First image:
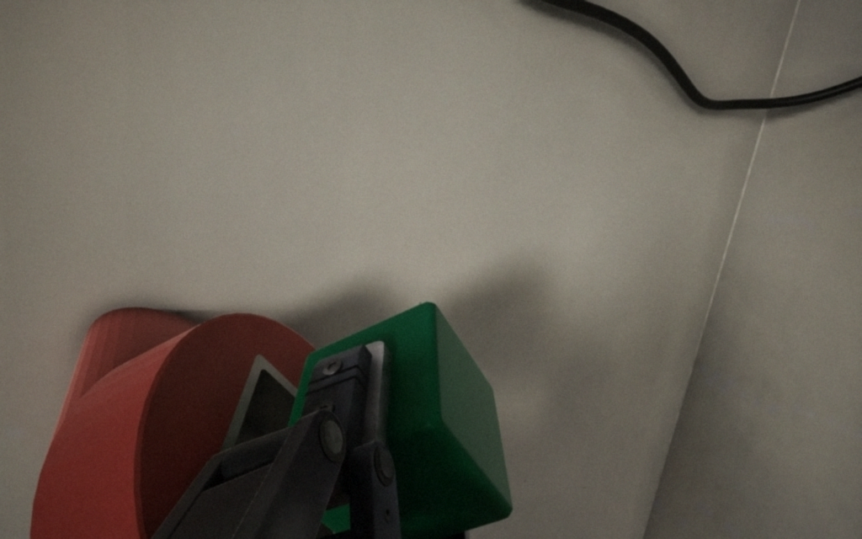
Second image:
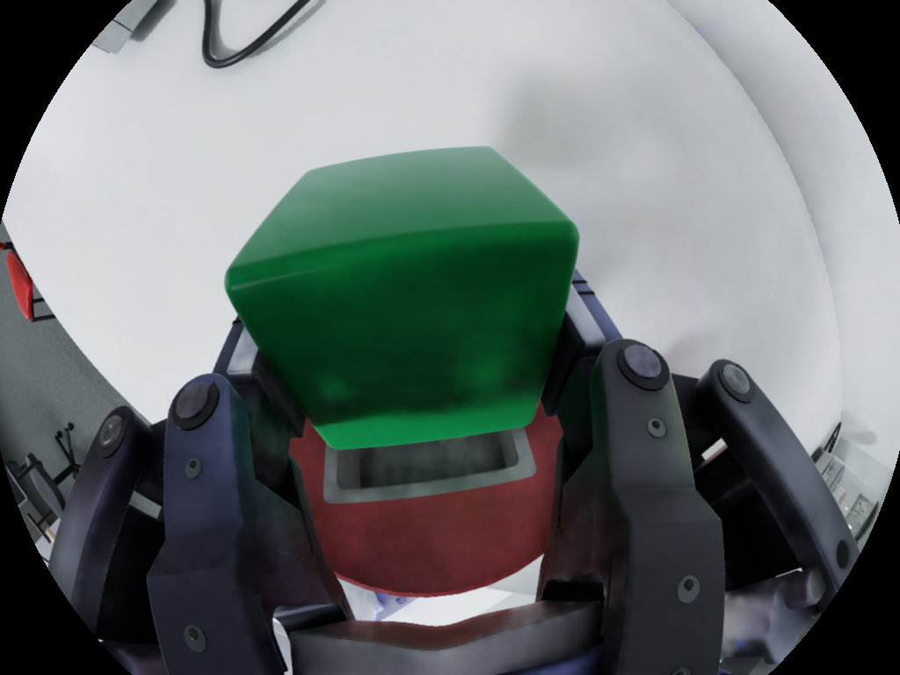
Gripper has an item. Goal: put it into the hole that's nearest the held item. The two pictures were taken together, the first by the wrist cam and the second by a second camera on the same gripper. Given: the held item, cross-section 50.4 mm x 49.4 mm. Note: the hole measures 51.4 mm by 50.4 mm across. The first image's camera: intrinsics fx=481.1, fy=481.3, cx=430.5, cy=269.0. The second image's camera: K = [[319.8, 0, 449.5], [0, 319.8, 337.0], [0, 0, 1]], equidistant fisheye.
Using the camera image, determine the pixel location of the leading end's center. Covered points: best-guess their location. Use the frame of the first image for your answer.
(335, 452)

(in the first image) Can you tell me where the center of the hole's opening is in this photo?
(292, 470)

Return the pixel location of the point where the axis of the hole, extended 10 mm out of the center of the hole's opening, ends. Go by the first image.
(317, 460)

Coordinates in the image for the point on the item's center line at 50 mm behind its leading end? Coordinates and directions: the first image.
(470, 400)

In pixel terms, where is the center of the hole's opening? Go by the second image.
(418, 401)

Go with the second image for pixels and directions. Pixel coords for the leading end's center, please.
(423, 362)

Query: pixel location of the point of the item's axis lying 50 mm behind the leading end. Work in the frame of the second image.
(394, 182)

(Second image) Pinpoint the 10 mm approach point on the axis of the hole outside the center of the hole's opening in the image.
(413, 382)

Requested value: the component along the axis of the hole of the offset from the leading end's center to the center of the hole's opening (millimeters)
13.8 mm

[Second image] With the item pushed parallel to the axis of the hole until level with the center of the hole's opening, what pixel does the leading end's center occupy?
(429, 390)

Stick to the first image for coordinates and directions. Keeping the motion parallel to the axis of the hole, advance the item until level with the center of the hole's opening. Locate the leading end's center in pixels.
(301, 465)

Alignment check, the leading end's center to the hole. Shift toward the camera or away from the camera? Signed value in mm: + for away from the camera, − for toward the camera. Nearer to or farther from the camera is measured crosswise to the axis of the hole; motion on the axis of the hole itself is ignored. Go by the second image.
-3.3

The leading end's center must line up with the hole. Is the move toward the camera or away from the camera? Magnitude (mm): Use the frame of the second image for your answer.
toward, 3.3 mm

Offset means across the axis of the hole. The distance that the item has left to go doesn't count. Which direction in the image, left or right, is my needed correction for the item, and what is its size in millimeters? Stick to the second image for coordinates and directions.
Left, 3.9 mm

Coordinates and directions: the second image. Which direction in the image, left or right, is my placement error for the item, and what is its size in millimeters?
Right, 3.9 mm

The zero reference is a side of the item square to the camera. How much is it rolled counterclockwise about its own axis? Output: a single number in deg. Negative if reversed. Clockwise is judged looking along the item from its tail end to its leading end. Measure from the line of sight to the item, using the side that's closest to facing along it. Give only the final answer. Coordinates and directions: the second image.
-4

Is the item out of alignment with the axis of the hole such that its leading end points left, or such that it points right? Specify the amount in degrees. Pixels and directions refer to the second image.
left, 1°

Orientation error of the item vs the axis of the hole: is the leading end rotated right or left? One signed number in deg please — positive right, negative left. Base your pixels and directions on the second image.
-1

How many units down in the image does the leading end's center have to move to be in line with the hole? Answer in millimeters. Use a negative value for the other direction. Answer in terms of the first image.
+0.3
